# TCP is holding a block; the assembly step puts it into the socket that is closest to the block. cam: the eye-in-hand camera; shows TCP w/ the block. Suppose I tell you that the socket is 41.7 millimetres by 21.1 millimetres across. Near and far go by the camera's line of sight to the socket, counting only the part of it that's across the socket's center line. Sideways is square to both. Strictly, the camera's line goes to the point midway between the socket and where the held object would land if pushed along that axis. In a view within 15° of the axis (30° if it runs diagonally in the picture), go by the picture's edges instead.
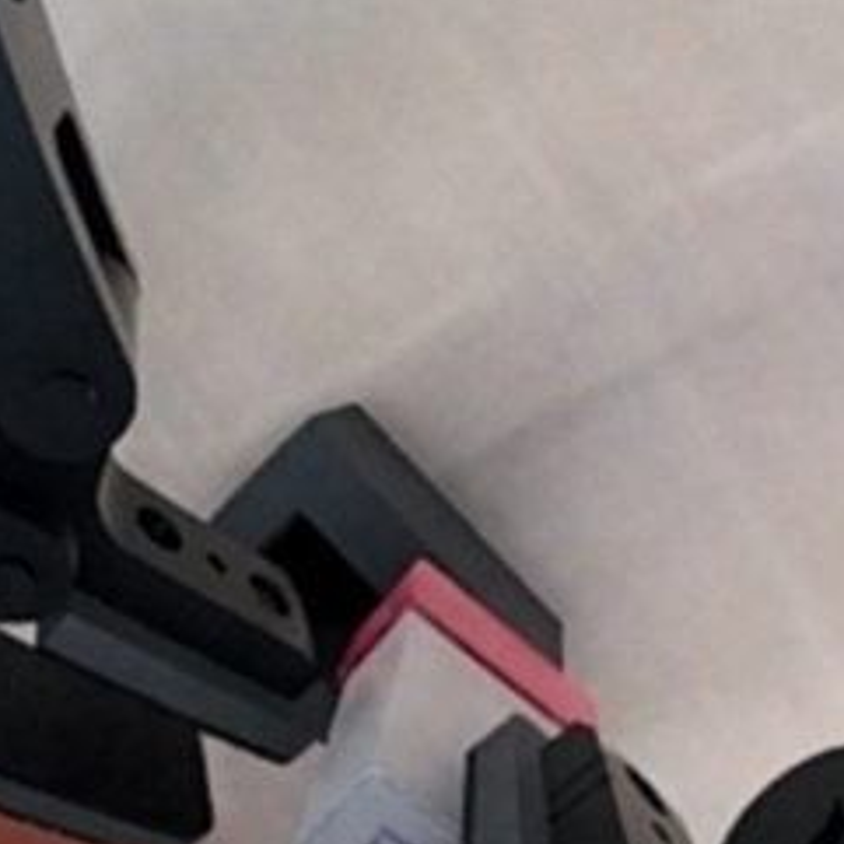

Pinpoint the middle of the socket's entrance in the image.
[335, 623]
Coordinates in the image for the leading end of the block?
[476, 668]
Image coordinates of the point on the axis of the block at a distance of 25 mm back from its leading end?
[473, 733]
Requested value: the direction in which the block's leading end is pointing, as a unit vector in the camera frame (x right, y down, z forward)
[0.01, -0.21, 0.98]
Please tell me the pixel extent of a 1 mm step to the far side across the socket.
4.8
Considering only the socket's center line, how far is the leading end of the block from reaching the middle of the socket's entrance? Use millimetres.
17.2 mm
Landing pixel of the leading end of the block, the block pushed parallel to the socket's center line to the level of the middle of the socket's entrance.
[484, 635]
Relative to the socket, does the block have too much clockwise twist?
No.
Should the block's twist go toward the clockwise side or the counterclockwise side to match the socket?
clockwise
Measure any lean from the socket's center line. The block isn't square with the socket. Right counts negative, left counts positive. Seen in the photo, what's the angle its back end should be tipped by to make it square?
4°
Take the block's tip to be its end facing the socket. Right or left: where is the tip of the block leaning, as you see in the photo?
left
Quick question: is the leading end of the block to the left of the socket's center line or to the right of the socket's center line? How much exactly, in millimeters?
right, 26.1 mm
